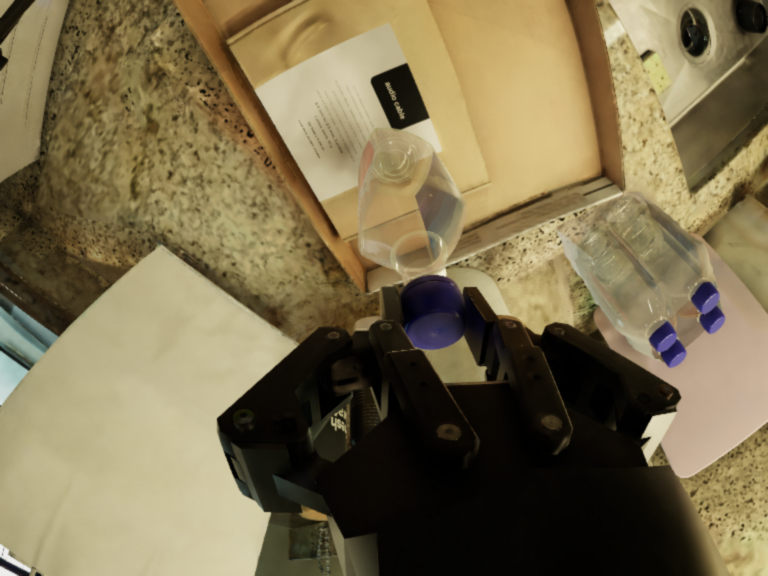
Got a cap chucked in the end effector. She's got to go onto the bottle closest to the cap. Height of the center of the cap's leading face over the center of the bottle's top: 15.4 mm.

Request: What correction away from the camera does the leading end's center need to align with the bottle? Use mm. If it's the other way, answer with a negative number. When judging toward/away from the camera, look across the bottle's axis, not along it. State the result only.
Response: -0.1
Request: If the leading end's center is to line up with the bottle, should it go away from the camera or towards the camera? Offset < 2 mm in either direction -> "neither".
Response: neither
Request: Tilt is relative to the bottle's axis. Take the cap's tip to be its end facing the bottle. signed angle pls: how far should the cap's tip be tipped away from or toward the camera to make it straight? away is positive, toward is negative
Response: +4°
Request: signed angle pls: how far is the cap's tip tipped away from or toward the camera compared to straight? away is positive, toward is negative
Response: -4°
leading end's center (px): (429, 296)
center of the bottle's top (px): (424, 276)
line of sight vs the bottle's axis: 39°
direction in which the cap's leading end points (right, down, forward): [-0.05, -0.69, 0.72]
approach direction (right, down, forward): [-0.06, -0.64, 0.77]
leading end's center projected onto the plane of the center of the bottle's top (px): (424, 277)
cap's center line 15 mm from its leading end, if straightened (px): (434, 318)
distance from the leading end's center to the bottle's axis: 0.2 mm
